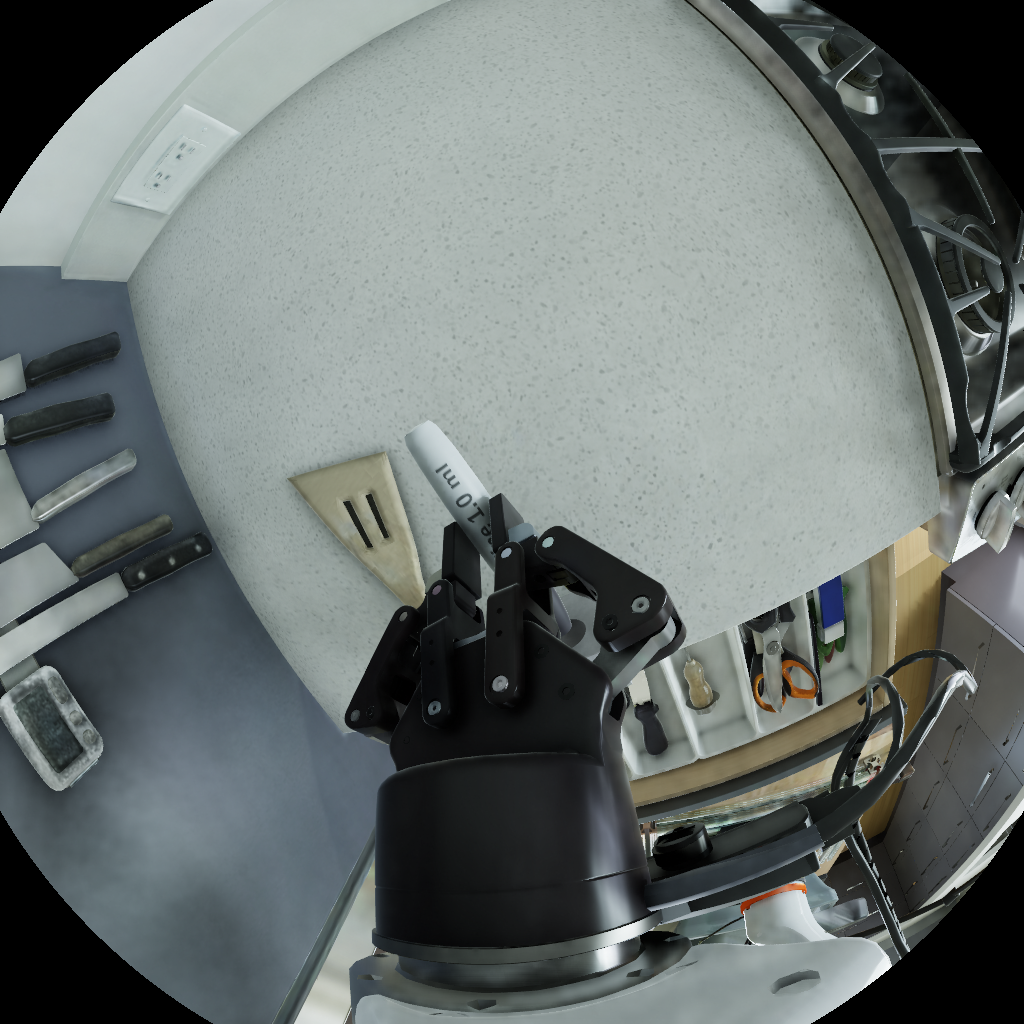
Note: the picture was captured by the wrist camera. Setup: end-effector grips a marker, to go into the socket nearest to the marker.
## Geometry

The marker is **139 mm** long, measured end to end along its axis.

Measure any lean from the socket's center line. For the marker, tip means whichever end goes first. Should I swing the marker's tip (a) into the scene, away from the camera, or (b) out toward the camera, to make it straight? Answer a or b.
a
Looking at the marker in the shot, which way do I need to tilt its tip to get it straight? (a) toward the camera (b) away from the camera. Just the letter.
b
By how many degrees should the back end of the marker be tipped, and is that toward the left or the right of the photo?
2°, toward the right.
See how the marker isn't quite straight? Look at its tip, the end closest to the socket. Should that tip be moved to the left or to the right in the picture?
Left
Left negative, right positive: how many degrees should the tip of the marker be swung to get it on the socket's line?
-2°
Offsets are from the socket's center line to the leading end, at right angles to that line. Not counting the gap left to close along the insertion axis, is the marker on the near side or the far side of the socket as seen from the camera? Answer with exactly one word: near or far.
near
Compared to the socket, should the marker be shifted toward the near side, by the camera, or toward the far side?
Toward the far side, 4.3 mm.
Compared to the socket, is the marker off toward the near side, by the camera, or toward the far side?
Toward the near side, 4.3 mm.
